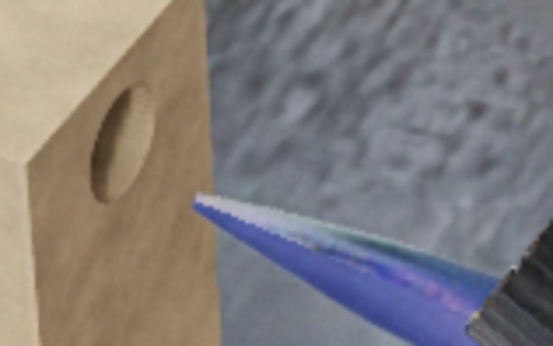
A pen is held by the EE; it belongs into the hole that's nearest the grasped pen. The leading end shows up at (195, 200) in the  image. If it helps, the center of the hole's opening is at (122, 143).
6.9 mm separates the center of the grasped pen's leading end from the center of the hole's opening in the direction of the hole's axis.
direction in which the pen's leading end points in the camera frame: [-0.88, -0.40, 0.27]
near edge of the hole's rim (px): (97, 134)
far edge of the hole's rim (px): (147, 152)
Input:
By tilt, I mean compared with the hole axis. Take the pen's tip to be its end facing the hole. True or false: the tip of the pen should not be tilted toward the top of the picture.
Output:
True
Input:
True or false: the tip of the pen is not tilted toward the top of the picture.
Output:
False
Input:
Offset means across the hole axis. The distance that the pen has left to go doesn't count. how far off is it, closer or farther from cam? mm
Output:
farther, 2 mm
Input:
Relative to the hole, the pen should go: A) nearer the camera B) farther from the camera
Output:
A
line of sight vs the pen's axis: 73°
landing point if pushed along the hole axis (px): (121, 174)
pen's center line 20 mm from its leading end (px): (416, 296)
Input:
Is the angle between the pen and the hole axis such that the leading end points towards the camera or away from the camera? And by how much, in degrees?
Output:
towards, 7°
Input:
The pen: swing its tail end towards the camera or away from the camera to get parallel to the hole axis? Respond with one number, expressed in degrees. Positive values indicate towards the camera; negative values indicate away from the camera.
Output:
7
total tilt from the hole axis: 8°
